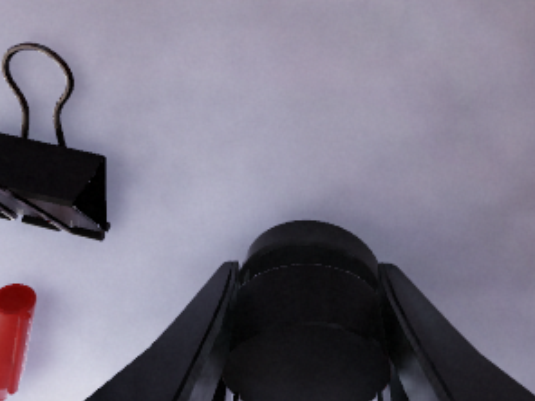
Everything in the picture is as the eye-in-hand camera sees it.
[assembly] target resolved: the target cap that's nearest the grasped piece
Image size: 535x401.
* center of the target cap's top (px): x=307, y=300
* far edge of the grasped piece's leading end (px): x=297, y=358
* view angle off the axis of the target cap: 44 degrees
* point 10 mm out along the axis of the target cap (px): x=301, y=337
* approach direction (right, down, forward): [0.13, -0.43, 0.89]
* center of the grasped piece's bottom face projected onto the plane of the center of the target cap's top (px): x=308, y=301

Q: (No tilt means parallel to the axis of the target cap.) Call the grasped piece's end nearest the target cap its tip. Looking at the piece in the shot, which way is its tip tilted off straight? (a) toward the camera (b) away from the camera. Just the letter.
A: a

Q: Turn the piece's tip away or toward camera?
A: away

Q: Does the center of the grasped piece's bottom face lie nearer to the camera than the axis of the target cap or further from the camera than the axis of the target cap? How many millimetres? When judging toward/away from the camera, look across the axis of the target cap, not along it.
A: 0.3 mm further

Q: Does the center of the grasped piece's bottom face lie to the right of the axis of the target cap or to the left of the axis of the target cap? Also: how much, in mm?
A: 0.1 mm right

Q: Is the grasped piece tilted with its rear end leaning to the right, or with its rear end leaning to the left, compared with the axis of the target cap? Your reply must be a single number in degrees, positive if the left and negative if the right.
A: -8
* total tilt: 11 degrees
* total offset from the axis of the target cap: 0.3 mm
